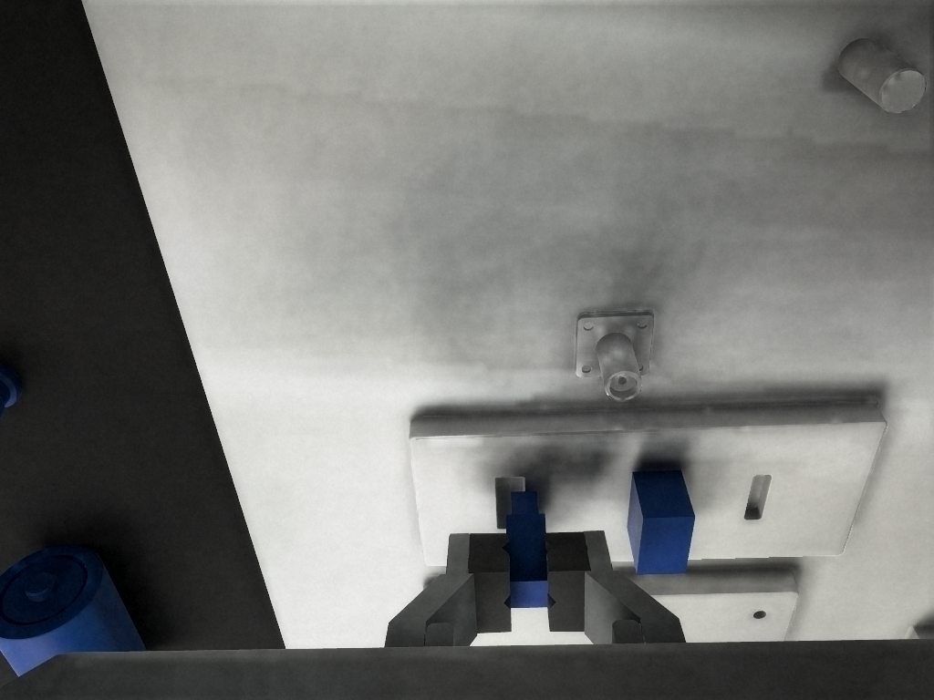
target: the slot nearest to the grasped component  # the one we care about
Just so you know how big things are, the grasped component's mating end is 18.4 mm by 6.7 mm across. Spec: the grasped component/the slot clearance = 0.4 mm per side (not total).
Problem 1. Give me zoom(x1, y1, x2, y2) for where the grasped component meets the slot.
zoom(430, 450, 630, 650)
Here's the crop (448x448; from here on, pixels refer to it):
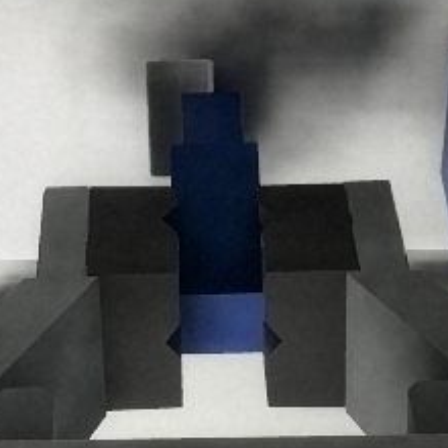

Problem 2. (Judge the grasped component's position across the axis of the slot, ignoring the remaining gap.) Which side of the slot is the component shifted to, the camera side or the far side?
The far side, 4 mm.

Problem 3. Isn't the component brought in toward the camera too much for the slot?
No
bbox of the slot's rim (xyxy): [145, 59, 213, 177]
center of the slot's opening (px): (180, 120)
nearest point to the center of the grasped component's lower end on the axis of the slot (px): (181, 128)
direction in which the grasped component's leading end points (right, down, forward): [0.02, -0.56, 0.82]
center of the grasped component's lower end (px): (213, 148)
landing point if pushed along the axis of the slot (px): (212, 140)

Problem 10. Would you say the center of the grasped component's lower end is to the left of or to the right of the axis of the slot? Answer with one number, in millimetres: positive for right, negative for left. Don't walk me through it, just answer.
+4

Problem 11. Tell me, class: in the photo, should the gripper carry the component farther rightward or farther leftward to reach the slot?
It should carry it farther leftward.
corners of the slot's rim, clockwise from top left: (145, 61), (211, 59), (213, 175), (151, 177)
